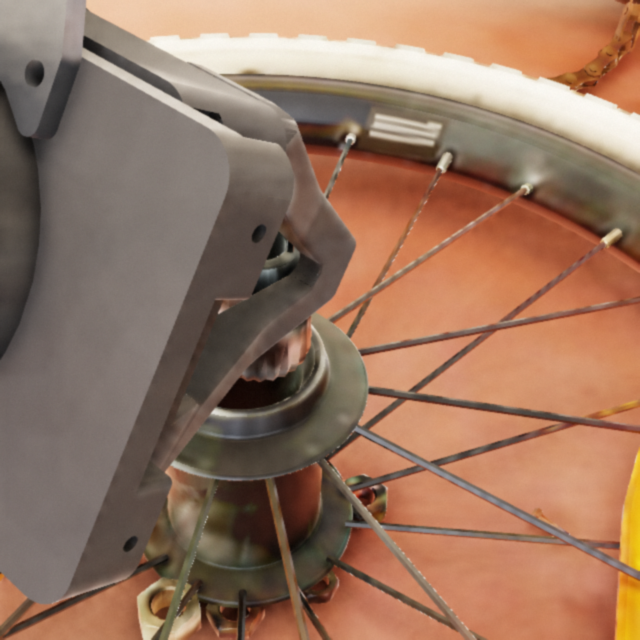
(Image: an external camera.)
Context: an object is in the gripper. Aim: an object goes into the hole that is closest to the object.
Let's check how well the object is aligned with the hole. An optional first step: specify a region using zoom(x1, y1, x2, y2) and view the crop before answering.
zoom(70, 170, 370, 470)
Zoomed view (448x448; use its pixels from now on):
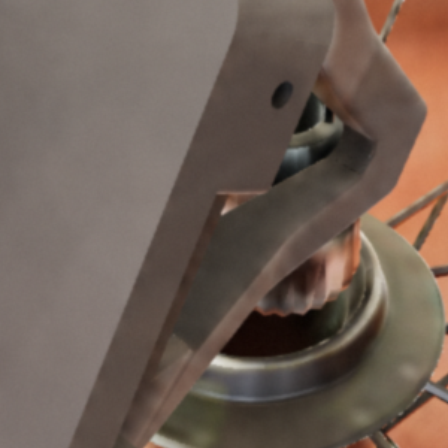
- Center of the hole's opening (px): (257,272)
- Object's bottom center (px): (280,267)
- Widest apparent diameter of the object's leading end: 150 px
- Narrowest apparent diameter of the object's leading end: 104 px
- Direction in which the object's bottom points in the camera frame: [-0.04, 0.74, 0.67]
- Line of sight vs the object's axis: 46 degrees

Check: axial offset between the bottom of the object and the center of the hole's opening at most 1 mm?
No
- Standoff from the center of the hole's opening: 0.29 cm
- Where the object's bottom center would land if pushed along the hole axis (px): (281,280)

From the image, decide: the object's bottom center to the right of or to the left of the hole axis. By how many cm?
0.36 cm right

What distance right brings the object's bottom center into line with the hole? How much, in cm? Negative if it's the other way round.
-0.36

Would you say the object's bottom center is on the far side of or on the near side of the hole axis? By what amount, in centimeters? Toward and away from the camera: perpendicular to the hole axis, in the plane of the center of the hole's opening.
0.18 cm to the near side

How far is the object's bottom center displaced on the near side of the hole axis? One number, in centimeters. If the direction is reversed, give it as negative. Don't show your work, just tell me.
0.18
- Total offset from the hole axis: 0.41 cm
